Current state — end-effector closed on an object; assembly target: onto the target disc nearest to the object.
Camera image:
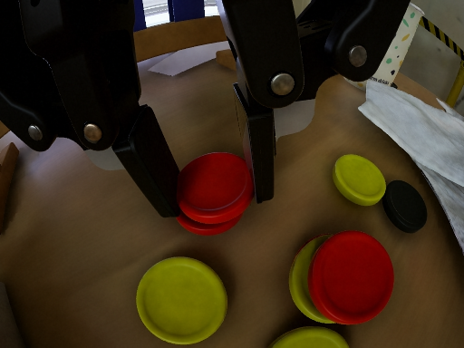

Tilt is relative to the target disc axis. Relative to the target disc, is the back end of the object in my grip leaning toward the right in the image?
No
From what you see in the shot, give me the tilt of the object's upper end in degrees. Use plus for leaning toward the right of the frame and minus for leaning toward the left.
-7°
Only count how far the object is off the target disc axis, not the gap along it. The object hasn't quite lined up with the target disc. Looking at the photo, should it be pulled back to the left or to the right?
It should be pulled back to the left.
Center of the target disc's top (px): (207, 195)
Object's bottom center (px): (215, 188)
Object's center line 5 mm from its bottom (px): (213, 181)
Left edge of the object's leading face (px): (178, 197)
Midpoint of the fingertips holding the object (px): (216, 191)
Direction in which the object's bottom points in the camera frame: [0.13, 0.64, 0.75]
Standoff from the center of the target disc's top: 4.2 mm
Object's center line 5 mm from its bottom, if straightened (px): (214, 181)
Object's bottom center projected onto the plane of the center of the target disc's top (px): (216, 195)
